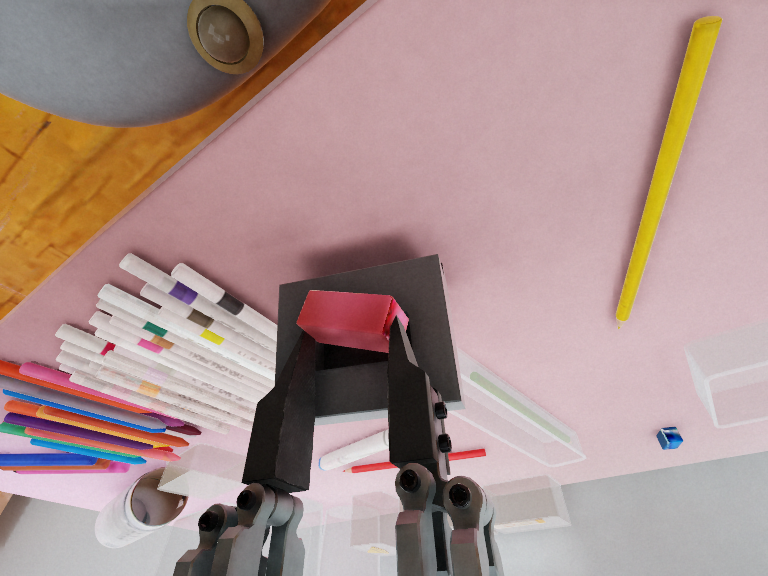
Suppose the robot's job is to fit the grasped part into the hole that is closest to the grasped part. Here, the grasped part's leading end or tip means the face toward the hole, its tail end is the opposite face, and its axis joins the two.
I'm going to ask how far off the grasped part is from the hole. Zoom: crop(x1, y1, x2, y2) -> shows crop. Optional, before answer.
crop(290, 250, 470, 430)
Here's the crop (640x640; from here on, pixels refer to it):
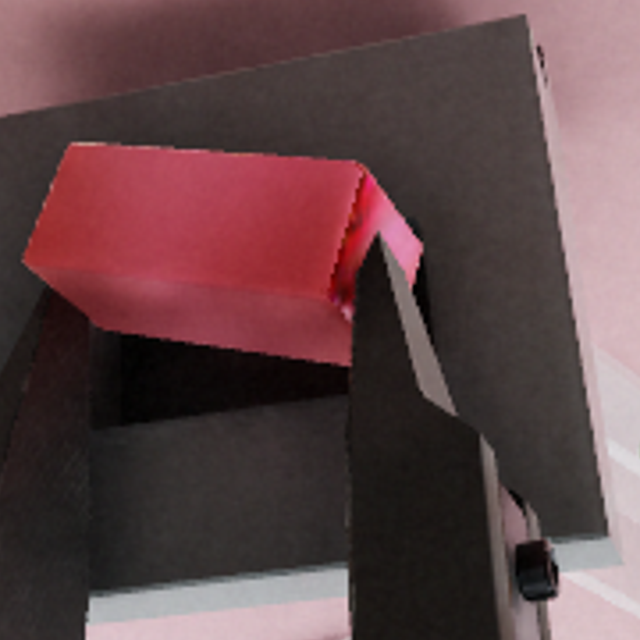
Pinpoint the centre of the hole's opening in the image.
(251,323)
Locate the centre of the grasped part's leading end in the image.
(258,290)
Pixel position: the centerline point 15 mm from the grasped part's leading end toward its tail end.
(202,234)
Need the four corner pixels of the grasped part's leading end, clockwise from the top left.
(142,218), (427,246), (393,374), (99,331)
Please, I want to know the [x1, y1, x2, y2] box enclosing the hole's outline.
[82, 215, 438, 432]
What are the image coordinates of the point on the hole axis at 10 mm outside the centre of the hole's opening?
(225,300)
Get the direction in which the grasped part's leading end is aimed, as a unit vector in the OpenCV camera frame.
[0.37, 0.50, 0.78]
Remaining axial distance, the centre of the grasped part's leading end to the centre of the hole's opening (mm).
6.7 mm
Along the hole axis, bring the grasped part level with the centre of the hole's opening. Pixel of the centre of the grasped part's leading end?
(274,306)
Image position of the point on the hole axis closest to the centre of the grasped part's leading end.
(234,308)
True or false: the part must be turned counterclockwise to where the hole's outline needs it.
True
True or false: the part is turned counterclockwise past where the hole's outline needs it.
False
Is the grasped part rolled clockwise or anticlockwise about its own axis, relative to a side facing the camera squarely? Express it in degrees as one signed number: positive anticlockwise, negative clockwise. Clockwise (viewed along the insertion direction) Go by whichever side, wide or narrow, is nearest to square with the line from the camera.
32
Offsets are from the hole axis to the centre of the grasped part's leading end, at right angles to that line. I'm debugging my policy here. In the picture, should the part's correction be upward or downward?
Downward
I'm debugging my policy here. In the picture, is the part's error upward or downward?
Upward
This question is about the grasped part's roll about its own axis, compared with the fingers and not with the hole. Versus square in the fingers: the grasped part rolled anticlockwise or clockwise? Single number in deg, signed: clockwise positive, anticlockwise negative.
20
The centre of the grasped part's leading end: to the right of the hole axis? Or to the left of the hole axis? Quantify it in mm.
right, 2.9 mm
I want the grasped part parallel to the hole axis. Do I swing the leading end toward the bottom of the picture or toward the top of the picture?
up
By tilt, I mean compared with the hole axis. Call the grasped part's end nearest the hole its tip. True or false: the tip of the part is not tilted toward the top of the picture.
True
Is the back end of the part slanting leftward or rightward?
It slants leftward.
